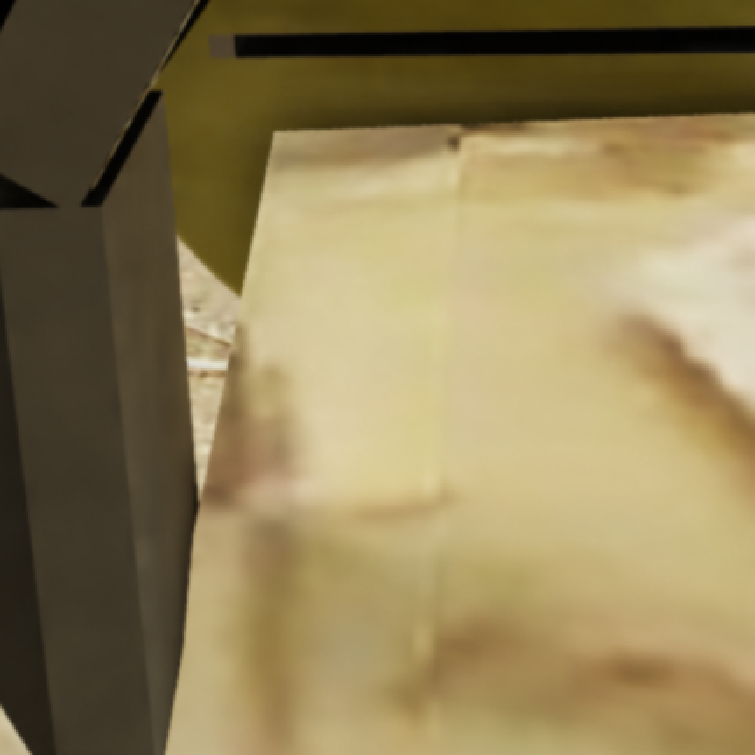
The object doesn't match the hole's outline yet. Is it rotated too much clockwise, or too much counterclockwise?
It's rotated too much clockwise.
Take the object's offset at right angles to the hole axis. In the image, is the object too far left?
No
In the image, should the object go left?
Yes
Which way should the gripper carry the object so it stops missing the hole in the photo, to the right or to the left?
It should carry it to the left.
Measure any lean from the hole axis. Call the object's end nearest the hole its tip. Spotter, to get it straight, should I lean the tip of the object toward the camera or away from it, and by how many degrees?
Away from the camera, 6°
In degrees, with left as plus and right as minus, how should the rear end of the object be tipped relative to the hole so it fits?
+9°
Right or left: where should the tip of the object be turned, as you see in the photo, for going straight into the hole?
right
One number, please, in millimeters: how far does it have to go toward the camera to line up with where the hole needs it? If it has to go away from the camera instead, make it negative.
+6.4 mm
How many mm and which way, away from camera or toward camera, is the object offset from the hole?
6.4 mm away from the camera.
